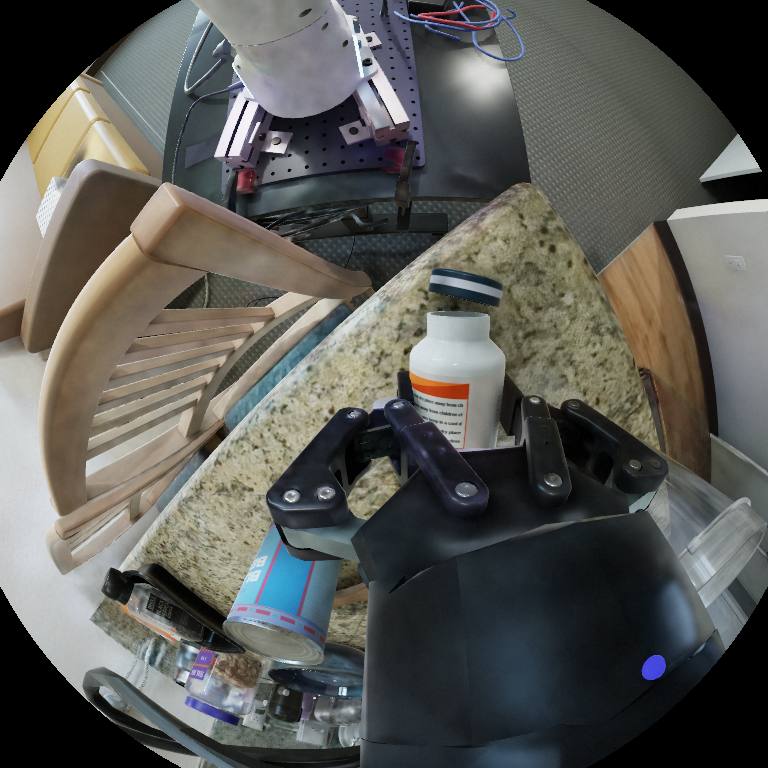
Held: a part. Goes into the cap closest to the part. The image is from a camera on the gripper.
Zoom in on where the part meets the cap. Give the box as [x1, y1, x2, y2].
[330, 250, 550, 470]
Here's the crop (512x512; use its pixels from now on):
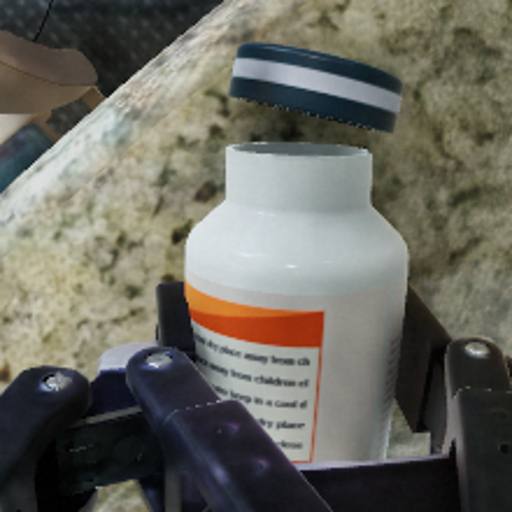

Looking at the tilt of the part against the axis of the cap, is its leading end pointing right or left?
left

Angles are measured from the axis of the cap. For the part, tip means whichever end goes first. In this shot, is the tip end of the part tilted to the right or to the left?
It's tilted to the left.

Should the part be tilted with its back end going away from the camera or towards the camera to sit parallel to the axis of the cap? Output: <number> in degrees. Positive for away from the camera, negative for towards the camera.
-3

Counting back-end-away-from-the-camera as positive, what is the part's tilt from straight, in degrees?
3 degrees

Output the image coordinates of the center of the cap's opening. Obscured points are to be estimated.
[311, 114]

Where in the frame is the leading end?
[299, 148]

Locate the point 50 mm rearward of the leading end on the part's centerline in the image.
[291, 364]

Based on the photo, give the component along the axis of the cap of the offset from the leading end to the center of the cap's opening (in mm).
8 mm

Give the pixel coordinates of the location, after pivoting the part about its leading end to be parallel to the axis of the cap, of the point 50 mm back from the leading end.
[248, 362]

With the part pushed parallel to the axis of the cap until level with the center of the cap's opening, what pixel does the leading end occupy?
[306, 113]
